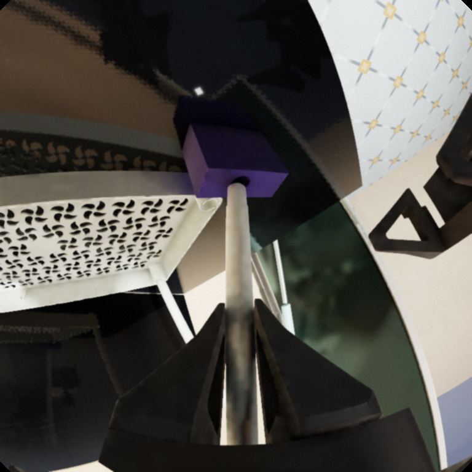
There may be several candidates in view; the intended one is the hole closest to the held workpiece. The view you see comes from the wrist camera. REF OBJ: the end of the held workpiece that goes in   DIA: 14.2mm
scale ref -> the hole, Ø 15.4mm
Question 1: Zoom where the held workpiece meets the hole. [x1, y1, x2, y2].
[190, 150, 290, 250]
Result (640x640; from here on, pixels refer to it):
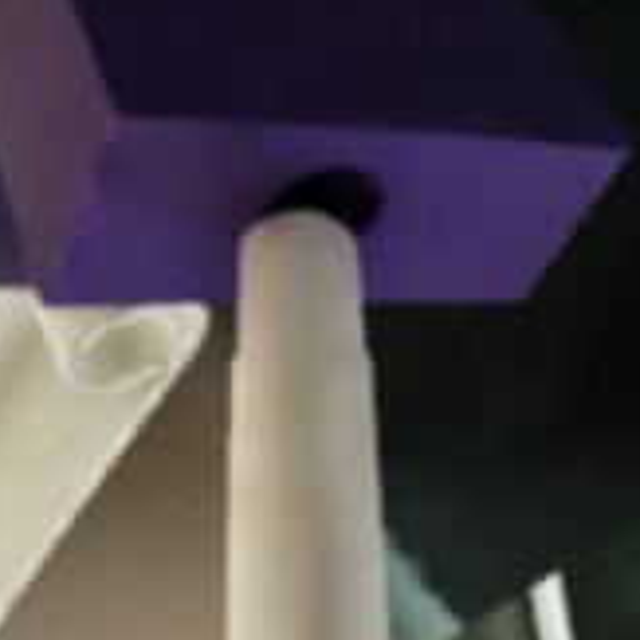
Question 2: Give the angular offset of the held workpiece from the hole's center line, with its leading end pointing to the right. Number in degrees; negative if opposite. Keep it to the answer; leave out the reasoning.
16
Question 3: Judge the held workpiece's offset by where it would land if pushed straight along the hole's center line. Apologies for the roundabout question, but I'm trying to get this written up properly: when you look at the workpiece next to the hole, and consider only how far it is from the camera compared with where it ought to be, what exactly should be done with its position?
Move it farther from the camera
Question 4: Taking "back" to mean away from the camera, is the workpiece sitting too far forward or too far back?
too far forward
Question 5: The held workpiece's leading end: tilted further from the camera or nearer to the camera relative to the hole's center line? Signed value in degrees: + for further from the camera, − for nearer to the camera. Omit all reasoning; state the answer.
9
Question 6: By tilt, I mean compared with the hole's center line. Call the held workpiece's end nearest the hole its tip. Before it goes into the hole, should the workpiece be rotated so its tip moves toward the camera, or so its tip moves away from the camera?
It should be rotated so its tip moves toward the camera.
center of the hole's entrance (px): (321, 215)
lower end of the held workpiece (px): (298, 246)
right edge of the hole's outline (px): (383, 186)
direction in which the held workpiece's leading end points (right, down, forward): [-0.02, -0.86, 0.52]
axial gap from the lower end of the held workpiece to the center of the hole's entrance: 0.0049 m
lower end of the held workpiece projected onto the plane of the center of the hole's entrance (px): (283, 214)
